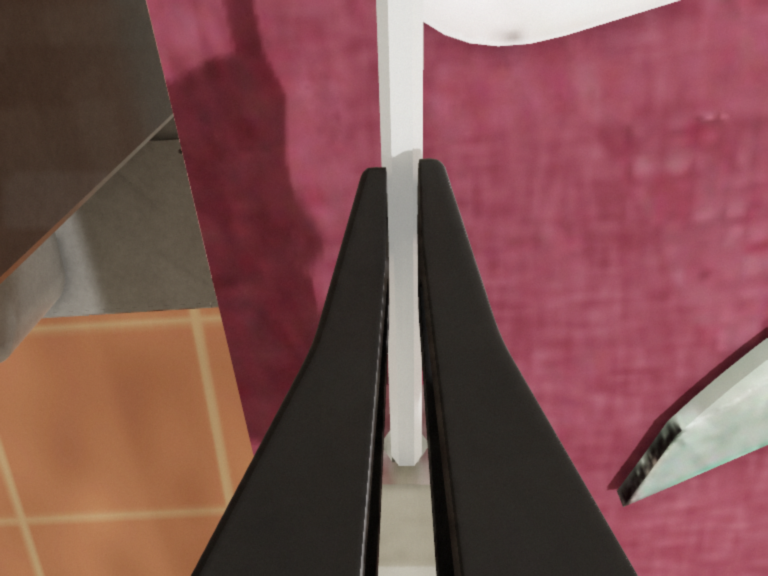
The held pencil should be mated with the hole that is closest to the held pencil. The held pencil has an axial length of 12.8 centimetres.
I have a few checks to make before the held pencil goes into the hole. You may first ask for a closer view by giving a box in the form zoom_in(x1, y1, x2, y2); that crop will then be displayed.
zoom_in(310, 300, 510, 500)
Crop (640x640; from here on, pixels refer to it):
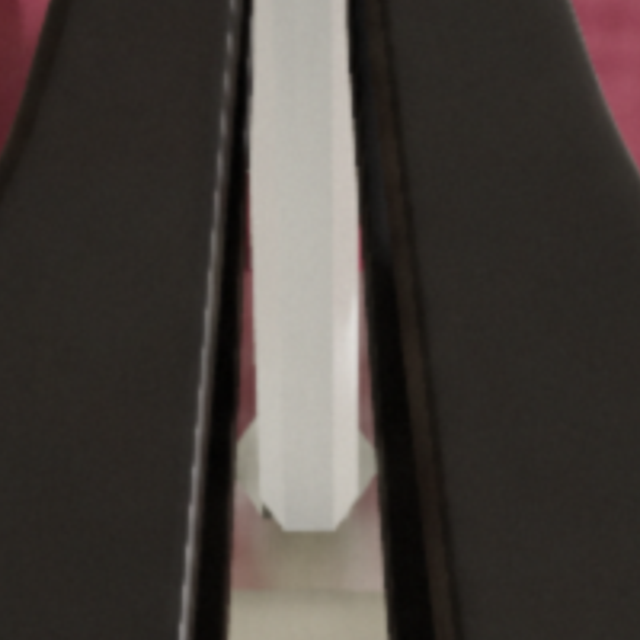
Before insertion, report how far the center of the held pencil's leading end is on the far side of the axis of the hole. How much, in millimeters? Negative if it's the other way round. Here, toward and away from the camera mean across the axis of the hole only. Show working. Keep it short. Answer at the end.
Leading end at (308, 496), hole at (303, 461)
Gap along the axis ≈ 0.6 mm
Pushed straight in, it lands at (308, 503)
Its miss has a component of 41.8 px to the near side
Scale that way ≈ 12.16 px/mm
Offset = 41.8 / 12.16 = 3.4 mm
=> -3.4
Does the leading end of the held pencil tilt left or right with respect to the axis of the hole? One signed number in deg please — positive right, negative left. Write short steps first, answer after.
Leading end at (308, 496)
30 mm back along its center line: (303, 154)
If it were straight, that would be at (317, 150)
The difference has a component of 13.8 px left
At about 17.76 px/mm, that's 13.8 / 17.76 = 0.8 mm
Its tail end leans asin(0.8 / 30) = 2° that way, so its leading end points right
=> 2
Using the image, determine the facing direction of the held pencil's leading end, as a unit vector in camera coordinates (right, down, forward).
[0.03, 0.77, 0.64]
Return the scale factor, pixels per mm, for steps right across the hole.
15.5
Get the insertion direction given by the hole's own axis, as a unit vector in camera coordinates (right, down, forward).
[0.00, 0.78, 0.63]
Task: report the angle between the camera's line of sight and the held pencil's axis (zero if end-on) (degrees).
39
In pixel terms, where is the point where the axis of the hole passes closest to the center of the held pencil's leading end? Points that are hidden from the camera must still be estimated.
(303, 454)
